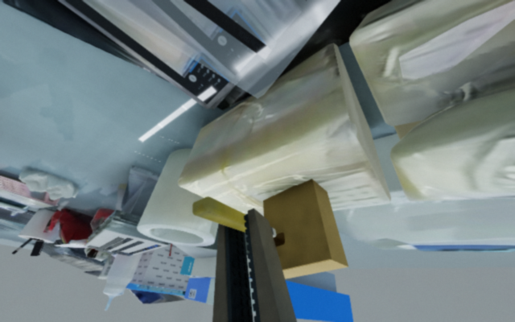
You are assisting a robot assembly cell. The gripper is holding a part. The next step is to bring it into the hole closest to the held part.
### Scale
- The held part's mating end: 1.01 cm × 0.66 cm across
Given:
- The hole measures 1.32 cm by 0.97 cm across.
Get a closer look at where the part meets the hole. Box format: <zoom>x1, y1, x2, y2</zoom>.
<zoom>220, 180, 320, 280</zoom>
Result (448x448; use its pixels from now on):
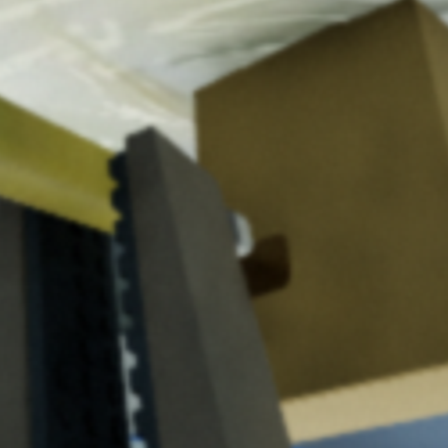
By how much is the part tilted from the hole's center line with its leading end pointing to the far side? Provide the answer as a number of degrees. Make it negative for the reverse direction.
19
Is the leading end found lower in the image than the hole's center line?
no
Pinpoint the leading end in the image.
[227, 242]
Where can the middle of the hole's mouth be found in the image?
[260, 267]
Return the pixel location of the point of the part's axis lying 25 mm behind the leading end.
[164, 216]
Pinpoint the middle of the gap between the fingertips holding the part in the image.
[112, 207]
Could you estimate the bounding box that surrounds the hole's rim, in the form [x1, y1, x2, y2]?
[230, 230, 292, 304]
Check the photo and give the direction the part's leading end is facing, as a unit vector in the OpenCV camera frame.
[0.44, 0.45, 0.78]
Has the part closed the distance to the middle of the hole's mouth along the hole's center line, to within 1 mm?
no
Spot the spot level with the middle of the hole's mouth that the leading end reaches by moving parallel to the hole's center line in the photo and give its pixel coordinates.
[264, 257]
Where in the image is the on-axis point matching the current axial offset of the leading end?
[223, 251]
